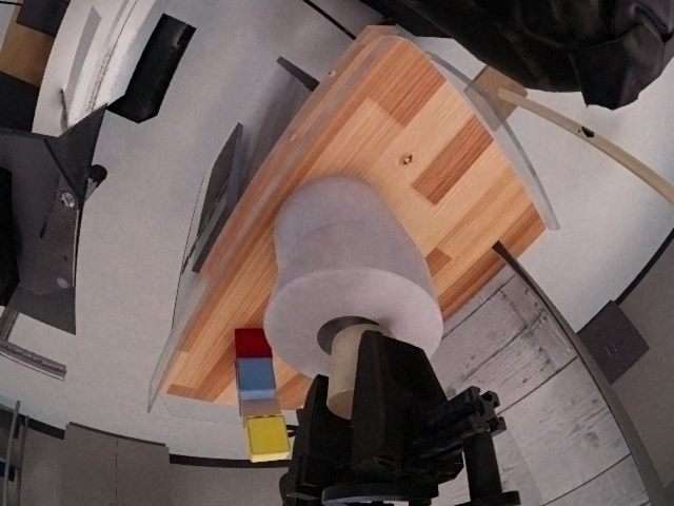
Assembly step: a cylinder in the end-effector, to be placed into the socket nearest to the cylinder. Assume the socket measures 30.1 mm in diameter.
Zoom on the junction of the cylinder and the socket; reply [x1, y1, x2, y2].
[280, 260, 430, 410]
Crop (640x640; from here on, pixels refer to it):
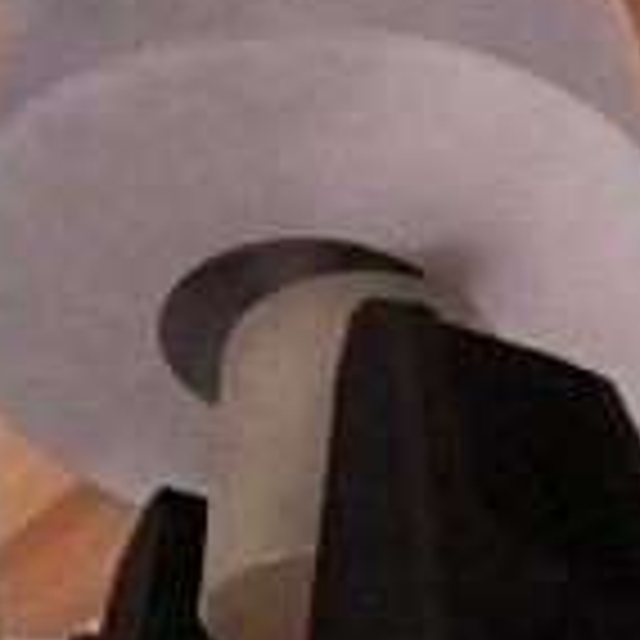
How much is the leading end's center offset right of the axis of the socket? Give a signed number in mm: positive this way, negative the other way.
+5.4
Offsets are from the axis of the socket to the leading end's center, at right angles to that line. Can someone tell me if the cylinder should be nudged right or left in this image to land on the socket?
It should be nudged left.
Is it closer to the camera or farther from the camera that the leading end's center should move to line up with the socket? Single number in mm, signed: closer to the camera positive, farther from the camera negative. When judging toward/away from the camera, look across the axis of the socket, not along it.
+2.0
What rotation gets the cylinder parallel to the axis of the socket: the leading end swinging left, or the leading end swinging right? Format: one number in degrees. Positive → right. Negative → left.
+1
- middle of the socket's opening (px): [309, 343]
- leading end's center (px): [363, 361]
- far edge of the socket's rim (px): [308, 431]
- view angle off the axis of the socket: 50 degrees
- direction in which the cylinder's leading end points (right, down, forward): [0.06, -0.55, 0.83]
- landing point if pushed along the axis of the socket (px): [363, 356]
